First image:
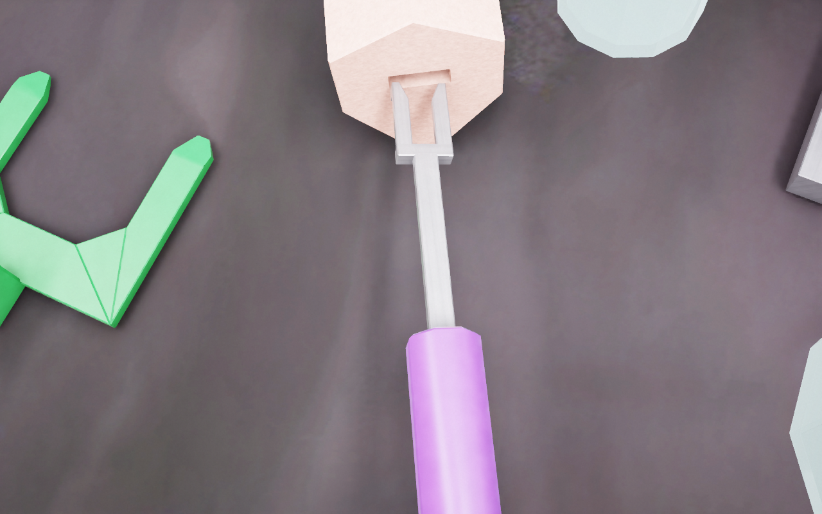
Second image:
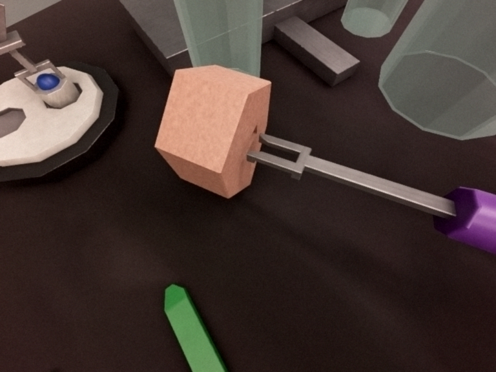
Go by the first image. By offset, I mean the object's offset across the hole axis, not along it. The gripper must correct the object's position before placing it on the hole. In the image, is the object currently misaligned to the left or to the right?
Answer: To the left

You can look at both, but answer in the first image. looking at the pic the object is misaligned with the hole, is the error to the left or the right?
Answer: to the left

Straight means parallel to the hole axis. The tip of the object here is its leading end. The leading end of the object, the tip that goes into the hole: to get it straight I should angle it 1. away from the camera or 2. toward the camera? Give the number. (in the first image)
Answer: 2

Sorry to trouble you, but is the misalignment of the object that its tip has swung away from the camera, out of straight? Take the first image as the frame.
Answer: Yes

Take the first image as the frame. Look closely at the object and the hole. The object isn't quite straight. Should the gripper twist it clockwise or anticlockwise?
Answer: anticlockwise
